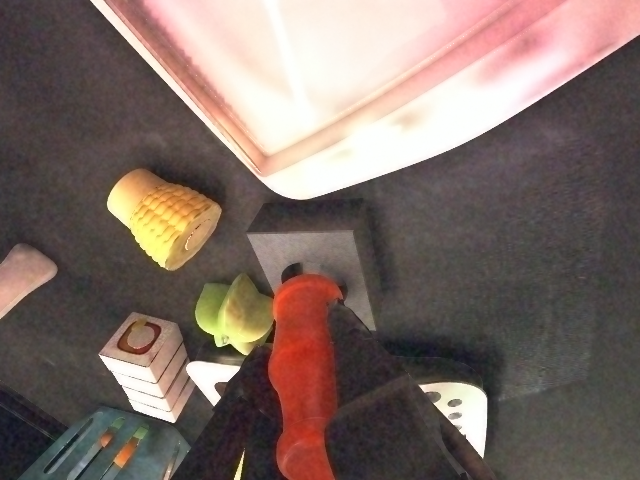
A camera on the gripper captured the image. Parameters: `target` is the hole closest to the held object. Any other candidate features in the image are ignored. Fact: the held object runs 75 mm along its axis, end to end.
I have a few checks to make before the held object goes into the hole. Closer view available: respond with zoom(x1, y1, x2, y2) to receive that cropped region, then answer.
zoom(90, 110, 460, 480)
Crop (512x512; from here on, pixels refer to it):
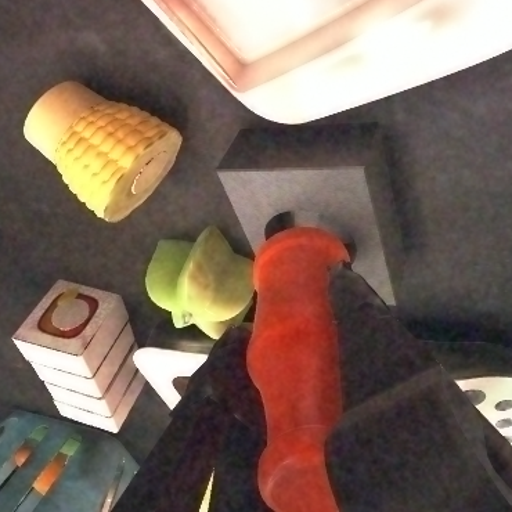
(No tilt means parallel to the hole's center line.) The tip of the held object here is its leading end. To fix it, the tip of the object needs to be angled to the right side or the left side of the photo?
It needs to be angled to the right side.
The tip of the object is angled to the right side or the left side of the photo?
It is angled to the left side.
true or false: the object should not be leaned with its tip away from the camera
true
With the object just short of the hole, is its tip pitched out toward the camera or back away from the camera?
Back away from the camera
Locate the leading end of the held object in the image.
(302, 263)
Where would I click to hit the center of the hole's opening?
(309, 243)
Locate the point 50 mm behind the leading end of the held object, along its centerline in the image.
(307, 389)
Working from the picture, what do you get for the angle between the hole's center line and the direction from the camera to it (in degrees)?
51.3°
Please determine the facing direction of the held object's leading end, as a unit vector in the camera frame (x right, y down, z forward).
[-0.05, -0.45, 0.89]
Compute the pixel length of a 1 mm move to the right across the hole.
3.0
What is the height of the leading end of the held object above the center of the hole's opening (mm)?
9 mm
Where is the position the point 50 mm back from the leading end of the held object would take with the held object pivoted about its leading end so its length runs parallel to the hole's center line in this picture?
(247, 417)
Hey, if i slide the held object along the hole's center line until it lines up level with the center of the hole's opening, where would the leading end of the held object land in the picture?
(309, 242)
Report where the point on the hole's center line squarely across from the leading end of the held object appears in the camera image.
(302, 265)
